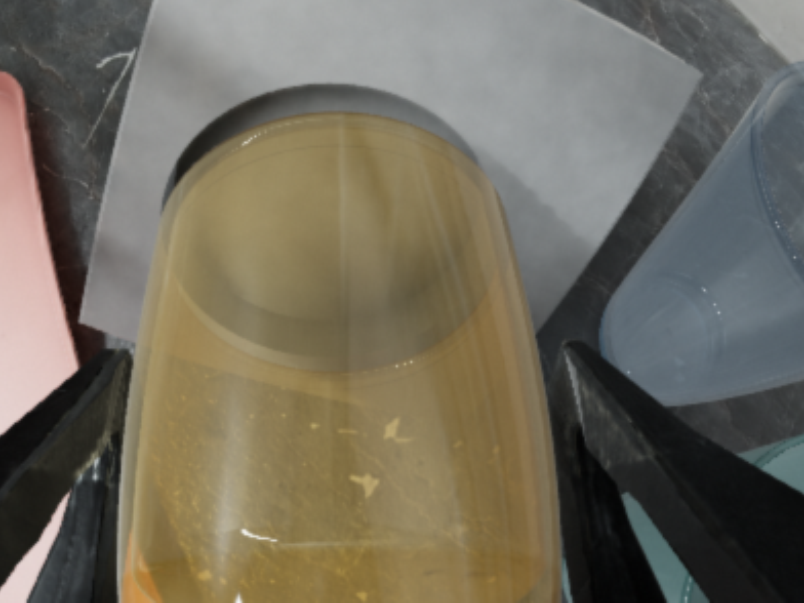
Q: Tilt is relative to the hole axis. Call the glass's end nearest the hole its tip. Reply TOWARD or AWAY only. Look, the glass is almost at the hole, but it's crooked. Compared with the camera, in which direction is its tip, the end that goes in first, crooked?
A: TOWARD
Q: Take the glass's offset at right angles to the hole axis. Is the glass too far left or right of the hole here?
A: right
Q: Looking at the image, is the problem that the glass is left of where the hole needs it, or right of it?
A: It's right of it.
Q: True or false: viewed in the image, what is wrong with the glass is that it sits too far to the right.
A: True
